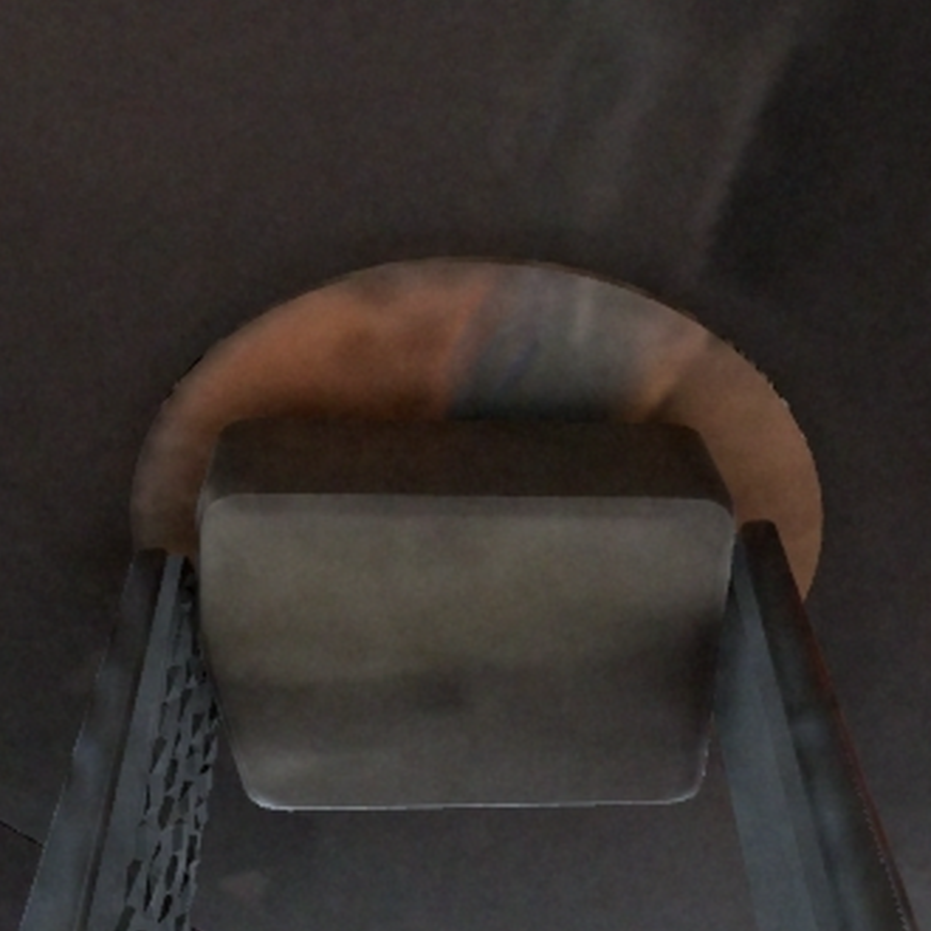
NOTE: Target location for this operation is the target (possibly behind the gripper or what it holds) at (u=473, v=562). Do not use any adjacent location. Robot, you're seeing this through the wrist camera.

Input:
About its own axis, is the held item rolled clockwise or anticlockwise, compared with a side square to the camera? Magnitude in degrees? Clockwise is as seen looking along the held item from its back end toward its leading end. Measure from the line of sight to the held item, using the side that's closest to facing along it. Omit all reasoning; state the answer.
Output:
1° anticlockwise
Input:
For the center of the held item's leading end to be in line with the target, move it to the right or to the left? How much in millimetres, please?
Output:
2 mm right
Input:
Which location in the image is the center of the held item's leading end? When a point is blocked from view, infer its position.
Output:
(460, 590)
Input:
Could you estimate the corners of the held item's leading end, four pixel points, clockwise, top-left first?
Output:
(179, 419), (733, 409), (678, 723), (249, 730)
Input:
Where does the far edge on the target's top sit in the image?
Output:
(467, 769)
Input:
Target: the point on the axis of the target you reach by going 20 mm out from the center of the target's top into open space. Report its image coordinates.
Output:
(471, 689)
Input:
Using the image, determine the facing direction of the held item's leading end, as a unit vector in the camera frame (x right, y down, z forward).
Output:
[-0.01, -0.55, 0.83]
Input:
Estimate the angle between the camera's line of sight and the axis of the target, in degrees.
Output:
46
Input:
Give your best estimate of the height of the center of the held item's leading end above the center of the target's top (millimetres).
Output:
5
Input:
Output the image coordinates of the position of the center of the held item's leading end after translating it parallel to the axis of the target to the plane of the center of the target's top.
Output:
(461, 564)
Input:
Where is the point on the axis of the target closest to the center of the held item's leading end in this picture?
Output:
(472, 588)
